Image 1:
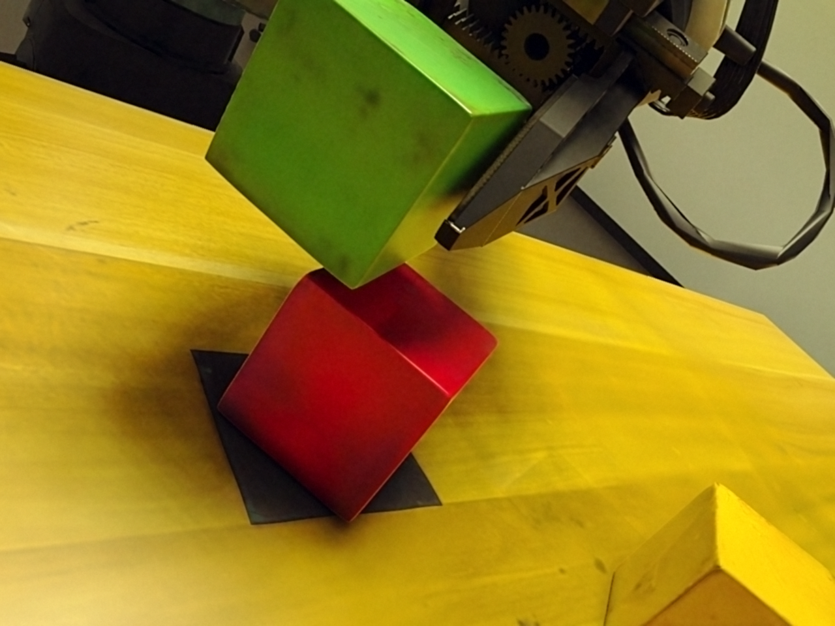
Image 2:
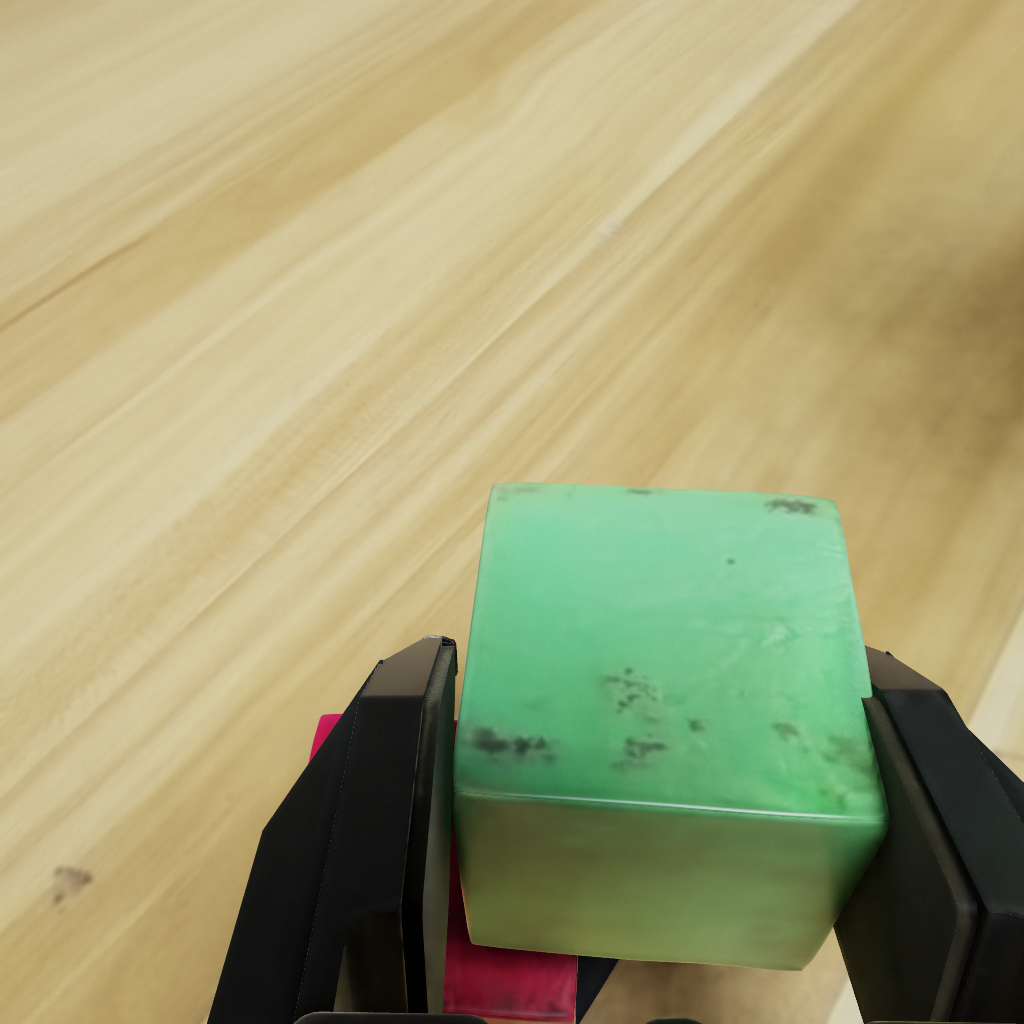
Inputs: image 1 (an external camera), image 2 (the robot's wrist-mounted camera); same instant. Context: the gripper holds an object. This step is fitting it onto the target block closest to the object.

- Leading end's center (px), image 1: (328, 207)
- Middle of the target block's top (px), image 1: (412, 308)
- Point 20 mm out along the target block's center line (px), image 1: (464, 237)
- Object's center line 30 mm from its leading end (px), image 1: (402, 86)
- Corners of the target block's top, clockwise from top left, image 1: (299, 270), (380, 238), (503, 339), (453, 400)
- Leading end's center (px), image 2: (636, 803)
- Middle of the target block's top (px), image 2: (434, 850)
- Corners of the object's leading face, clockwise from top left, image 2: (500, 665), (775, 682), (808, 976), (468, 948)
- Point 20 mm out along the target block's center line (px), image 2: (423, 789)
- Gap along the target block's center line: 8 mm
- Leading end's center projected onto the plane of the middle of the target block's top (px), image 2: (631, 826)
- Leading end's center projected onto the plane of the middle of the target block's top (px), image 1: (310, 236)

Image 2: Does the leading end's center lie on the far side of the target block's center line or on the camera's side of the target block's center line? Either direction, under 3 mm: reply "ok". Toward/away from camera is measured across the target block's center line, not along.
Far side

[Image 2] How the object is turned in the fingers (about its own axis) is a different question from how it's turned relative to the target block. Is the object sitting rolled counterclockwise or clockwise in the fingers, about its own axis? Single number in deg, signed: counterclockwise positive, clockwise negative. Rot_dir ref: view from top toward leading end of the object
-3

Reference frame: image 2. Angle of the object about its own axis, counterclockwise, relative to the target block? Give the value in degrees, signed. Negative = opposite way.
-1

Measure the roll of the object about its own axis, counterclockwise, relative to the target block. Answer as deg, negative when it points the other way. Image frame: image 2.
-1

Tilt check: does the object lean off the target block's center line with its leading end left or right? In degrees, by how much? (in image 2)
Right, 1 deg

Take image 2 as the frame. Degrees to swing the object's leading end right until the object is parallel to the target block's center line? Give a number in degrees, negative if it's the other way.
-1

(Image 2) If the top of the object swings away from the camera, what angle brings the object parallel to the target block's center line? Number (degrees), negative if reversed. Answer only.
-4

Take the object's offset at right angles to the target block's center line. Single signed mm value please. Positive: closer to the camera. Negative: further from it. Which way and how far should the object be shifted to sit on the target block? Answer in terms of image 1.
1

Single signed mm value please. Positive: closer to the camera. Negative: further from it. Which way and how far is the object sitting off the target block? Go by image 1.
-1
